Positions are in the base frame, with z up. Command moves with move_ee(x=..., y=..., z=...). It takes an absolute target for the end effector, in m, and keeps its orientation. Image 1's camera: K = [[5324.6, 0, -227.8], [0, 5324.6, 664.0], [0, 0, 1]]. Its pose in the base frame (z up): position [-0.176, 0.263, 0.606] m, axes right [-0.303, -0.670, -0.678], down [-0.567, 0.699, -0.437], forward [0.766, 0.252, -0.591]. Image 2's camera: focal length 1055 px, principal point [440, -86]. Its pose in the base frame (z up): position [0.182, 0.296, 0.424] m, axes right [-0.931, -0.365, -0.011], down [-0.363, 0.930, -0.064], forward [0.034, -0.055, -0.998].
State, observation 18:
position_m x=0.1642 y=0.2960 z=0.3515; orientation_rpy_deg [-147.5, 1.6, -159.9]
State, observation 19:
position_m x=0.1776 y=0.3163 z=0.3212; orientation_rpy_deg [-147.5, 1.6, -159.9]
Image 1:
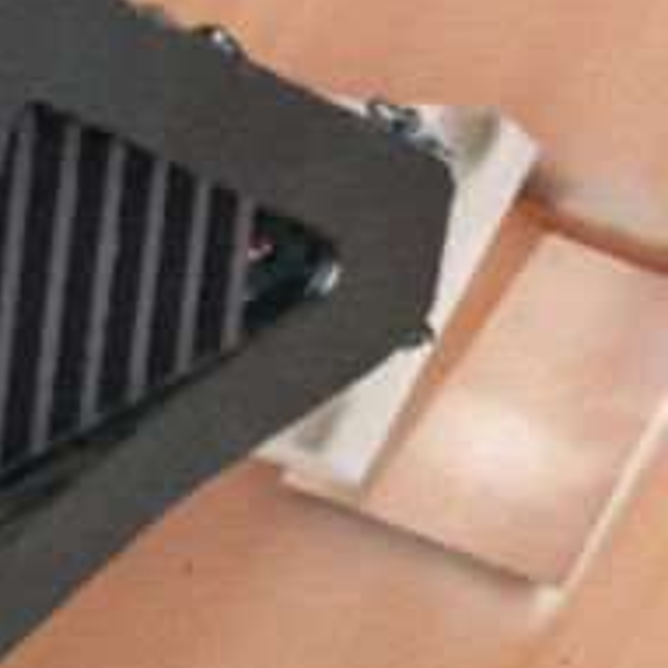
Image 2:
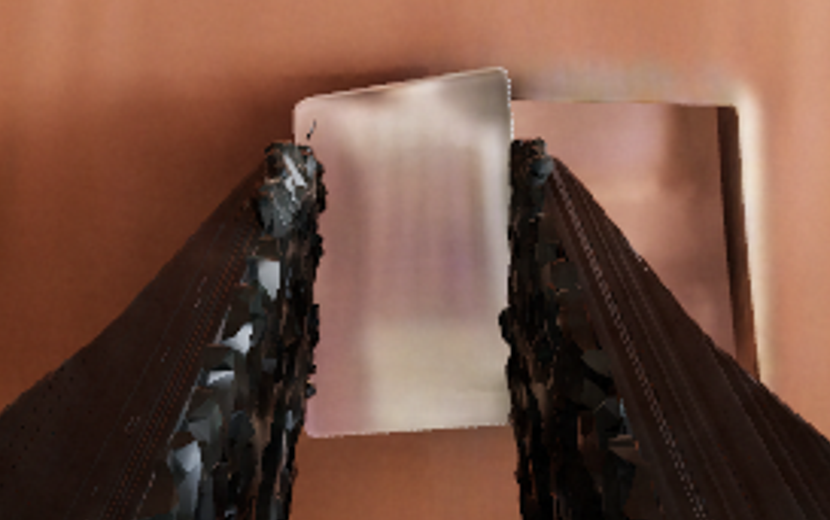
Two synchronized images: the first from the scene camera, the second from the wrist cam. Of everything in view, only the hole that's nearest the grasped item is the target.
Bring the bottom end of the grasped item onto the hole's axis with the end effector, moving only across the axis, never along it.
move_ee(x=0.1608, y=0.3111, z=0.3212)

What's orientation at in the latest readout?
[-147.5, 1.6, -159.9]

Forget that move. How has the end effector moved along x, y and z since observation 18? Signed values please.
x=0.0134 y=0.0203 z=-0.0303
